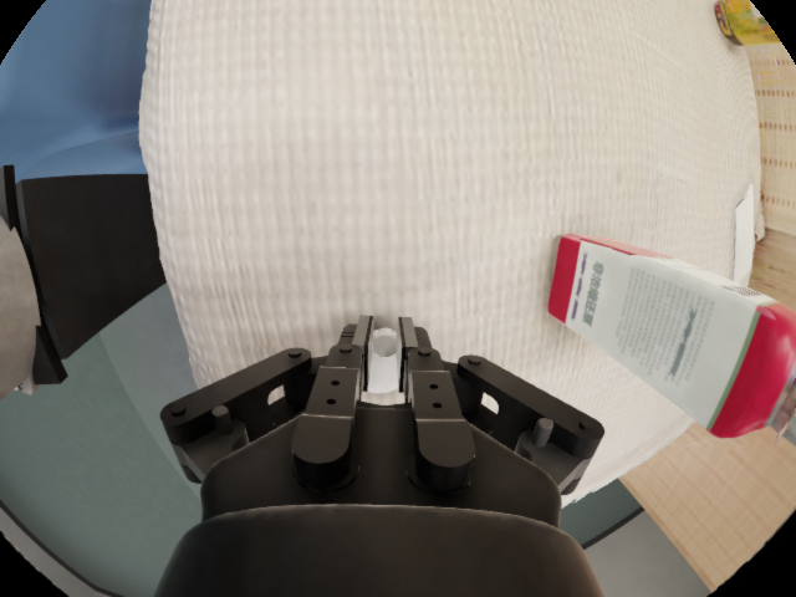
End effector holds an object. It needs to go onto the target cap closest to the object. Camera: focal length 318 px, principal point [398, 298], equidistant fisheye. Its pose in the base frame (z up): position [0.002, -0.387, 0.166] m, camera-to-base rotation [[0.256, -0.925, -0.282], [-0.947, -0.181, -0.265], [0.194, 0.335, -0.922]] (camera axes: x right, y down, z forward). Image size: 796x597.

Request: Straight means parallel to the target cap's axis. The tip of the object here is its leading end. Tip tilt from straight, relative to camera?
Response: 12° away from the camera.

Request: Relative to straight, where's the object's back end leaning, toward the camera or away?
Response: It's leaning toward the camera.

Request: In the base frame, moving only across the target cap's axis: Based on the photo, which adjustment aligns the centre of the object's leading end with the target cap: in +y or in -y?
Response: -y

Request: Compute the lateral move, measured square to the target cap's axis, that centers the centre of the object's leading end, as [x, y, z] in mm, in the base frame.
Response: [-20.0, -4.1, 0.0]

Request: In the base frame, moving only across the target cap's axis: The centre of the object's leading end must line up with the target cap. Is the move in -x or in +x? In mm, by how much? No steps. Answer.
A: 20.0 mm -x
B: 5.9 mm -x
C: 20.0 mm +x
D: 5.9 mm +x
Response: A

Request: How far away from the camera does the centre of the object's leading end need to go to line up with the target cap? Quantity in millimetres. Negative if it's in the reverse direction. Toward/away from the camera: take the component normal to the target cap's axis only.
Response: 19.5

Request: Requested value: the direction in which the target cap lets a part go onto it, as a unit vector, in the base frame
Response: [0.00, 0.00, -1.00]

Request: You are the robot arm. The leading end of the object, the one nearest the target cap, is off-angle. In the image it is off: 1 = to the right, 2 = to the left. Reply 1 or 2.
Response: 1

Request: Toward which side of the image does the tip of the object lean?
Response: Right

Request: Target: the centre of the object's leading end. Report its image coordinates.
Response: [385, 340]

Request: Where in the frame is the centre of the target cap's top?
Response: [382, 368]

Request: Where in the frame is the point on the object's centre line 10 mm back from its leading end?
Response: [384, 346]

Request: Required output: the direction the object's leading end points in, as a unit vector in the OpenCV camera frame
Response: [-0.02, -0.17, 0.99]

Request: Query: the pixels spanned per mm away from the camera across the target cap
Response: 1.5

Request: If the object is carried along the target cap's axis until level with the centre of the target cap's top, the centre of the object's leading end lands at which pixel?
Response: [383, 336]

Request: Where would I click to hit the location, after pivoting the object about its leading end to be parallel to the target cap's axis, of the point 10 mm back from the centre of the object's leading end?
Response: [388, 349]
